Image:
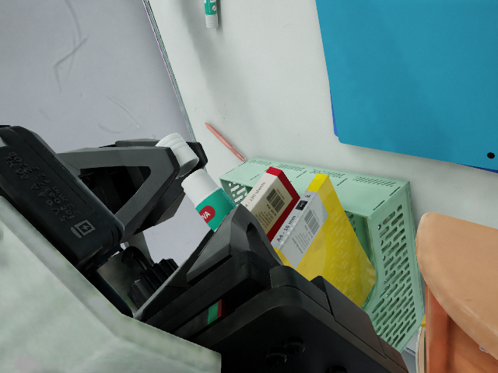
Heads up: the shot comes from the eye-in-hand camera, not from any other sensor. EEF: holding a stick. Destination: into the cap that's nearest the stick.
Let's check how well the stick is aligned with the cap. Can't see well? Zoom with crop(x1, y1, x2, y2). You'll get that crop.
crop(140, 130, 240, 230)
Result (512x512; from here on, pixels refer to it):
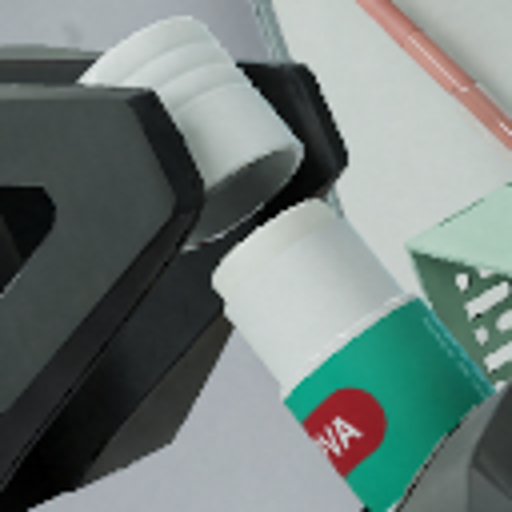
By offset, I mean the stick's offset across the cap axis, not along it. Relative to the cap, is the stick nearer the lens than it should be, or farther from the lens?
Nearer
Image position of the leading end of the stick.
(265, 239)
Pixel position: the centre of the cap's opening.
(235, 198)
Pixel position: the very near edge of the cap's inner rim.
(221, 180)
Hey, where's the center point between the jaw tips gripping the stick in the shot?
(472, 494)
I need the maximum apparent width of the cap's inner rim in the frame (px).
153
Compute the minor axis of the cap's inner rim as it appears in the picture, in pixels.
44
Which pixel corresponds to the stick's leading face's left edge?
(209, 281)
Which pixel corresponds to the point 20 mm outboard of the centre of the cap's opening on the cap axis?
(340, 330)
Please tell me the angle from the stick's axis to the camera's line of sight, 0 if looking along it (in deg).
79
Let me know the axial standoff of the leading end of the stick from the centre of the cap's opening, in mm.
7.3
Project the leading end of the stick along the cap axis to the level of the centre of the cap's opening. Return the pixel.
(226, 190)
